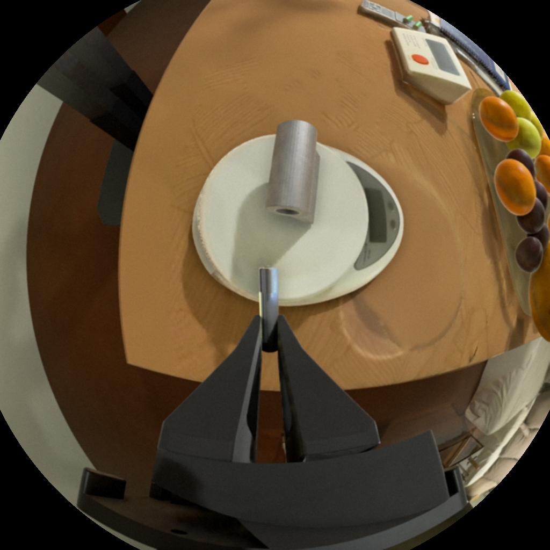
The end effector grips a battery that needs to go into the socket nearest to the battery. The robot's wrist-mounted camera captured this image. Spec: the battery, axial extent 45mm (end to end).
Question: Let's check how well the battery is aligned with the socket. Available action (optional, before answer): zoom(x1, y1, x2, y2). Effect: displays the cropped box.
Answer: zoom(190, 170, 370, 350)
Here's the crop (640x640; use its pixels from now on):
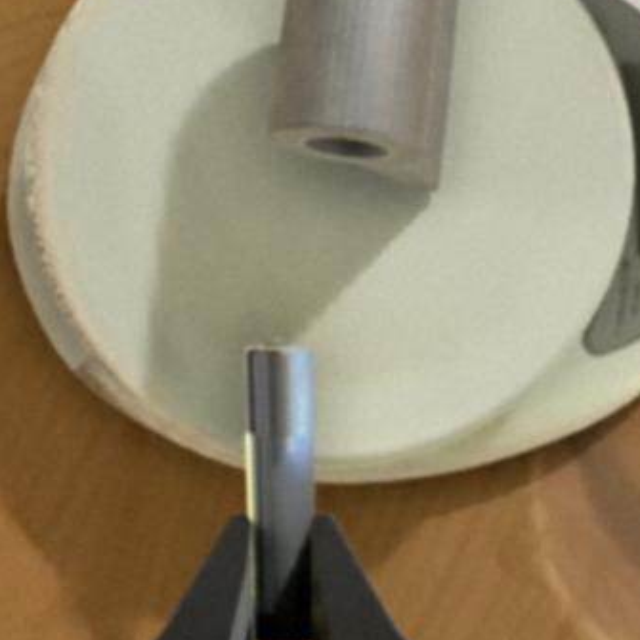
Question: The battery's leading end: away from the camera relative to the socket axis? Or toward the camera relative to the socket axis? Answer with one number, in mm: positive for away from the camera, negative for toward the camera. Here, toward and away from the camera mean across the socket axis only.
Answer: 6.0
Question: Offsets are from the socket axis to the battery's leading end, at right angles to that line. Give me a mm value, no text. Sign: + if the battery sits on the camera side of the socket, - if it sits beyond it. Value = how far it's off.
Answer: -6.0
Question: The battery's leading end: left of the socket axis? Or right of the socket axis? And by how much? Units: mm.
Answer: Left, 5.8 mm
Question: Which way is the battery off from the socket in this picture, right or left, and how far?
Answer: Left, 5.8 mm
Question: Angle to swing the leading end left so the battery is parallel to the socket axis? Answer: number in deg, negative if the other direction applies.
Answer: -8
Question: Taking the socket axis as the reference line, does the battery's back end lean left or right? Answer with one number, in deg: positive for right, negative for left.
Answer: 8
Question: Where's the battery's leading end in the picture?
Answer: (277, 339)
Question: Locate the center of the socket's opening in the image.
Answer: (345, 147)
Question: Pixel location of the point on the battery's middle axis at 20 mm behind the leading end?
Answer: (278, 479)
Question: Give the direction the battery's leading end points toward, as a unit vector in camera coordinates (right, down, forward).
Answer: [-0.01, -0.99, -0.10]
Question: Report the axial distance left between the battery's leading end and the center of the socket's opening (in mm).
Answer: 26.7 mm
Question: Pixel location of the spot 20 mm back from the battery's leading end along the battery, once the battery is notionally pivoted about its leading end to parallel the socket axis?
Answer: (259, 478)
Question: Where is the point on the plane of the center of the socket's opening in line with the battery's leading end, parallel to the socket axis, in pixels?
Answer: (301, 150)
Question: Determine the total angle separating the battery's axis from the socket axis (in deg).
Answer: 8 degrees
